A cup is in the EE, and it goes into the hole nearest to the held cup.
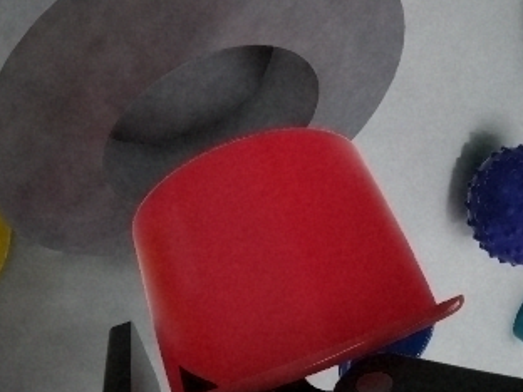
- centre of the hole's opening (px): (217, 138)
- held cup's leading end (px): (247, 195)
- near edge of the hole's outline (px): (177, 67)
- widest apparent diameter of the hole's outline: 235 px
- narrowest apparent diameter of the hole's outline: 133 px
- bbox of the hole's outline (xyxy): [102, 44, 319, 207]
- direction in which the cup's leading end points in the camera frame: [-0.31, -0.89, 0.32]
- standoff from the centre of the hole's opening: 18.1 mm
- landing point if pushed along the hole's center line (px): (216, 140)
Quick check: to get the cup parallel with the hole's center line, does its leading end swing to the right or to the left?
left
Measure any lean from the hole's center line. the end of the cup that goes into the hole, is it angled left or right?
right
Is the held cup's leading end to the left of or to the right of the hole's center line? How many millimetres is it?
left, 0.3 mm
